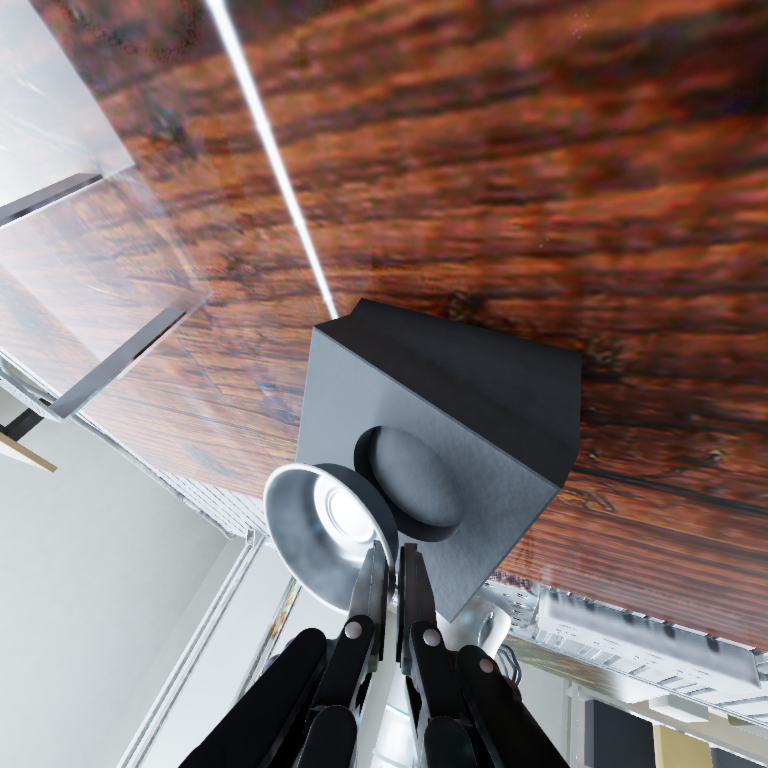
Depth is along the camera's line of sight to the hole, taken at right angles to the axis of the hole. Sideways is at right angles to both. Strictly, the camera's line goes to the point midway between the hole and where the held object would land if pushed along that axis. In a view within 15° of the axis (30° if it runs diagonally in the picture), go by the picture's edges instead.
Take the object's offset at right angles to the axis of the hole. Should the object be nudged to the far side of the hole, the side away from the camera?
No

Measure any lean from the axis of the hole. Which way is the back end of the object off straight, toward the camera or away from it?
Toward the camera, by 7°.

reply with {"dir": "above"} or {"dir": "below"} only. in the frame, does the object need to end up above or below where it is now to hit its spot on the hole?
{"dir": "below"}

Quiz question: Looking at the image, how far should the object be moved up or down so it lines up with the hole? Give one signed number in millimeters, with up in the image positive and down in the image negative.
-7 mm
